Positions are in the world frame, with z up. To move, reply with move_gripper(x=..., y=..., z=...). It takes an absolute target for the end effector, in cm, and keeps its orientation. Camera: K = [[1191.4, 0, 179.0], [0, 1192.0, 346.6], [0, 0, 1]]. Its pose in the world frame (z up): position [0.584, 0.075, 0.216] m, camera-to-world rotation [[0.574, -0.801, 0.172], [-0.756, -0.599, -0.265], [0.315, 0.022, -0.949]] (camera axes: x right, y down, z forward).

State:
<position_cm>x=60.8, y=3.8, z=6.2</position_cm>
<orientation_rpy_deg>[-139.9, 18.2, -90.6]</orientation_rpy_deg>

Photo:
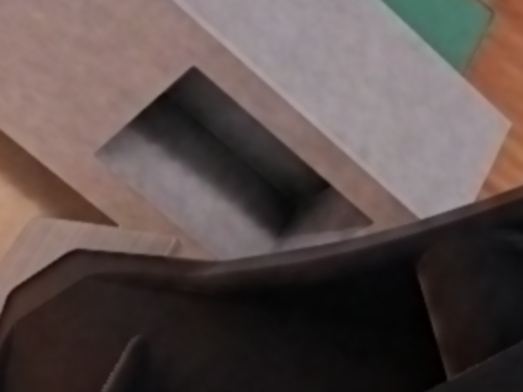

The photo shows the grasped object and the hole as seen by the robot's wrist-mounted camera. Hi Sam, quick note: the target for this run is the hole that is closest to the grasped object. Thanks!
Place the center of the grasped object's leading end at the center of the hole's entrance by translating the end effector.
move_gripper(x=62.7, y=3.8, z=5.4)
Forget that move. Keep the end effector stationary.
move_gripper(x=60.8, y=3.8, z=6.2)
